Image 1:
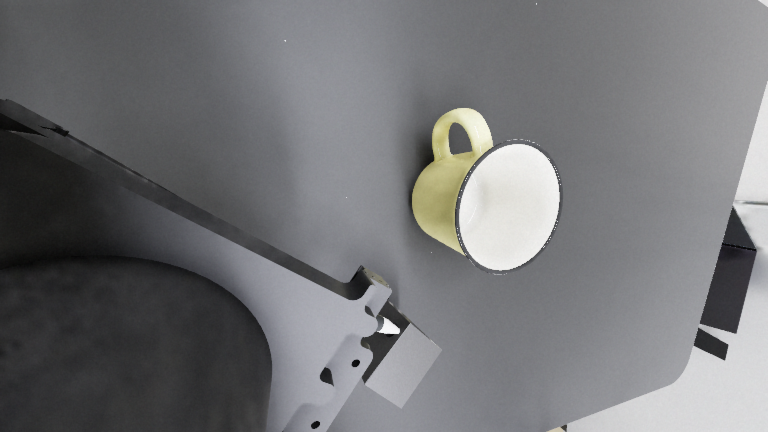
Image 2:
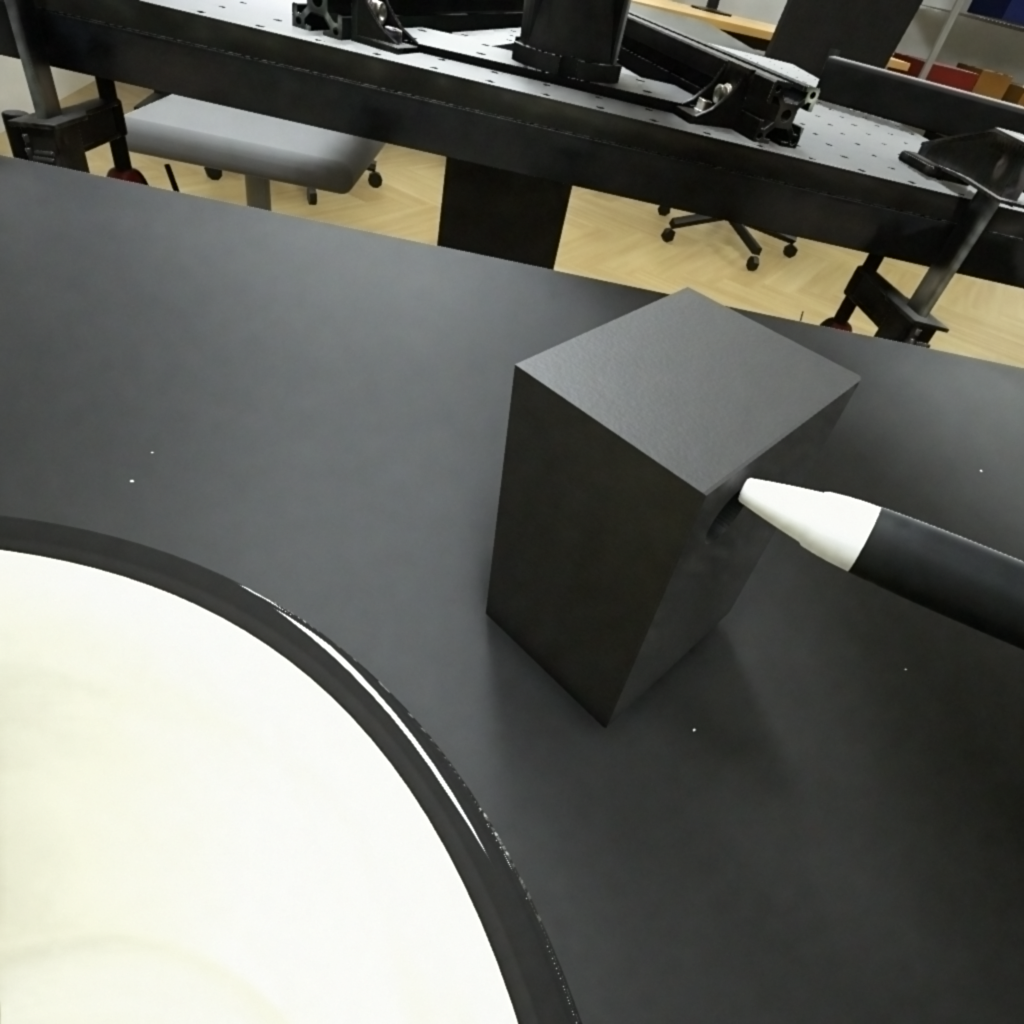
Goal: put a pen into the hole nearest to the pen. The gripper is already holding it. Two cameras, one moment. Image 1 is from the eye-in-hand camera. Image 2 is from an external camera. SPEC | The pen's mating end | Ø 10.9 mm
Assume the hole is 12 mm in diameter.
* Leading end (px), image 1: [398, 331]
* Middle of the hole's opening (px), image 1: [391, 329]
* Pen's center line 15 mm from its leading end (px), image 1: [382, 325]
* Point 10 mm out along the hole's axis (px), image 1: [382, 322]
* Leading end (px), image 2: [743, 489]
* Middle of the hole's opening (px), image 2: [728, 515]
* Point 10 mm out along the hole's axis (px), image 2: [779, 550]
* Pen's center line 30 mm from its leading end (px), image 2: [950, 575]
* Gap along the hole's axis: 1 mm
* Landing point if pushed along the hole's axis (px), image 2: [735, 484]
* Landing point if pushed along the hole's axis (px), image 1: [399, 332]
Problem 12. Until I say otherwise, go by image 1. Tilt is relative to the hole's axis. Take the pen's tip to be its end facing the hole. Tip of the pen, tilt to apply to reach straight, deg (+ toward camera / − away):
2.6°
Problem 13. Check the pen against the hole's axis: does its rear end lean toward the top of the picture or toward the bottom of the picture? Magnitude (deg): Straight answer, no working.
Down, 12.7°
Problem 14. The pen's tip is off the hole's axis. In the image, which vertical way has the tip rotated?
Up
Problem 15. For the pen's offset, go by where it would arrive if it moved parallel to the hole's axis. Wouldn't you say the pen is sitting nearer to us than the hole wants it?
Yes
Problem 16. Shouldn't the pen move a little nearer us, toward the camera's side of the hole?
No
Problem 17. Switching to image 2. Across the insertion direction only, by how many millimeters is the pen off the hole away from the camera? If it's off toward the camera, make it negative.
-8 mm
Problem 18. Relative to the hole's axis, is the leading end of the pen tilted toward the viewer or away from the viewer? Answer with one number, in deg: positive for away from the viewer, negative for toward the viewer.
-6.8
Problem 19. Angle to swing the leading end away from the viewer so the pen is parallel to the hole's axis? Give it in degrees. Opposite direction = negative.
6.8
